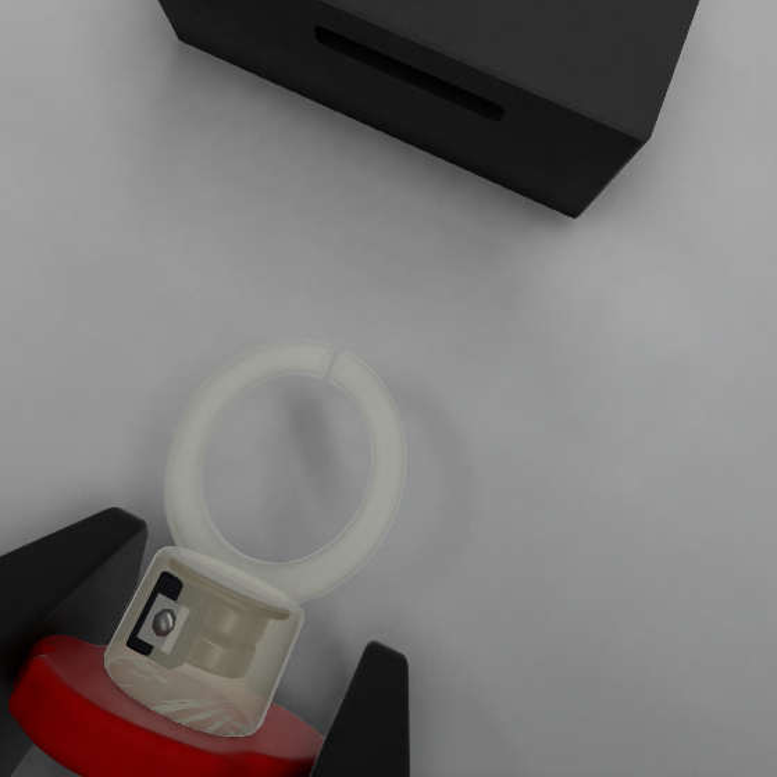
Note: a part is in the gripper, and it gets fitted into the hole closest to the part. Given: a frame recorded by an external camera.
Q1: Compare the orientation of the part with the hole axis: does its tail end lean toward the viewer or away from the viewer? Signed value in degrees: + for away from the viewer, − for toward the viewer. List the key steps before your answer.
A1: If it were straight, the part would be seen about 86° from end-on
It's seen about 81° from end-on
Its tail end leans 86 - 81 = 5° toward the viewer, so its leading end points away from the viewer
=> -5

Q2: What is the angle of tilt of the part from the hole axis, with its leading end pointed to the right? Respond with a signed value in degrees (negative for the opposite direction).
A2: -1

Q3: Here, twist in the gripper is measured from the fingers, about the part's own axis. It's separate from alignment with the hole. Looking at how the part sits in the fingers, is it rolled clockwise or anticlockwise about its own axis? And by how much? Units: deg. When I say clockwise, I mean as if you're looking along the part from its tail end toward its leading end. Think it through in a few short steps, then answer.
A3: Across its leading end, its midline runs from (290, 328) to (389, 369)
Square in the fingers, that would run from (289, 328) to (389, 369)
So it's rolled about 1° anticlockwise
=> 1° anticlockwise

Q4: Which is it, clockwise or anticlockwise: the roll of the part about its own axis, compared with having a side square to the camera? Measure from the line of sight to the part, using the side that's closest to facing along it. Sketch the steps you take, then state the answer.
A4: Across its leading end, its midline runs from (290, 328) to (389, 369)
Square to the camera, that would run from (288, 325) to (389, 371)
So it's rolled about 13° anticlockwise
=> Anticlockwise

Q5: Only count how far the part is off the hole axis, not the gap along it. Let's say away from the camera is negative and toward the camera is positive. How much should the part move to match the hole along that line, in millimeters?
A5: +5.1 mm

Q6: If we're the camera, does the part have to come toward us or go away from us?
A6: toward us

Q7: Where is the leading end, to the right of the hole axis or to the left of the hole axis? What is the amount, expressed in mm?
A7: 6.9 mm right

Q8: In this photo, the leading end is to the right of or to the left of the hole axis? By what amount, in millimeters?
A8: 6.9 mm right

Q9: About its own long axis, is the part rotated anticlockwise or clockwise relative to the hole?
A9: Anticlockwise

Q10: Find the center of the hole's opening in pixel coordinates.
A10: (407, 73)

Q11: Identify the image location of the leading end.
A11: (338, 348)

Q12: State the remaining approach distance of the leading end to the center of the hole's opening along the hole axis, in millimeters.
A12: 28.9 mm

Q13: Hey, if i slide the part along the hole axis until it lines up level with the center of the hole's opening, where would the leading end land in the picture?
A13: (452, 117)

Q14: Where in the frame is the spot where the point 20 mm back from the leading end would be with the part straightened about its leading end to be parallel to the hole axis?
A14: (237, 555)
